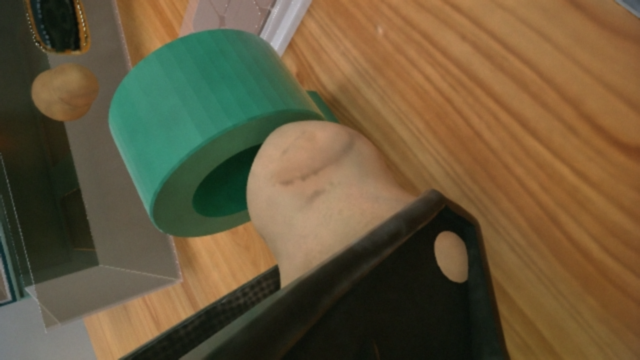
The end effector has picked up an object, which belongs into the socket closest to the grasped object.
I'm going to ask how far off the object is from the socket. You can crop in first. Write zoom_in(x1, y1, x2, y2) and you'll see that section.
zoom_in(140, 0, 490, 350)
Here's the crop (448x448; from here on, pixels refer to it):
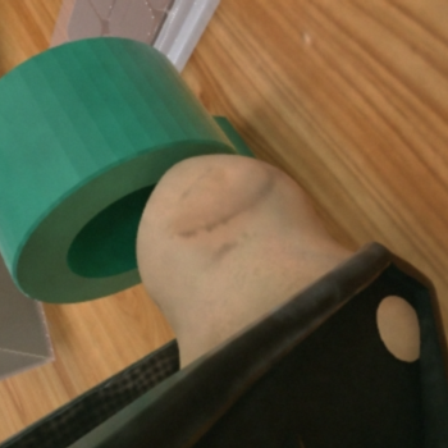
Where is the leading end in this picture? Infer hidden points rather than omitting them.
(179, 168)
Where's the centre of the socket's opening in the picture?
(140, 232)
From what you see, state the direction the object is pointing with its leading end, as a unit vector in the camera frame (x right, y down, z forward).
[-0.51, -0.79, 0.35]
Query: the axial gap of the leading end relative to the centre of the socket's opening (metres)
0.0014 m
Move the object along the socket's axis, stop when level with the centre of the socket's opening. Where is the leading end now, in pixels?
(175, 162)
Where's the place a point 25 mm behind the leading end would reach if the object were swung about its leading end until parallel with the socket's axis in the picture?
(251, 276)
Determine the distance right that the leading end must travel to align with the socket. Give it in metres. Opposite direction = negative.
-0.0132
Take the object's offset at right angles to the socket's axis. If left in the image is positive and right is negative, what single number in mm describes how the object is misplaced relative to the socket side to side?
-13.2 mm
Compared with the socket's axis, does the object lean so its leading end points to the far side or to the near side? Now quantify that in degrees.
near side, 1 degree
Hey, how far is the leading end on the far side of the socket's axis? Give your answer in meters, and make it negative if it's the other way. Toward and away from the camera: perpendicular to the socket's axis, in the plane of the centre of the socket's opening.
-0.0168
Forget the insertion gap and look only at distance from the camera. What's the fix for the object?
Move it away from the camera.
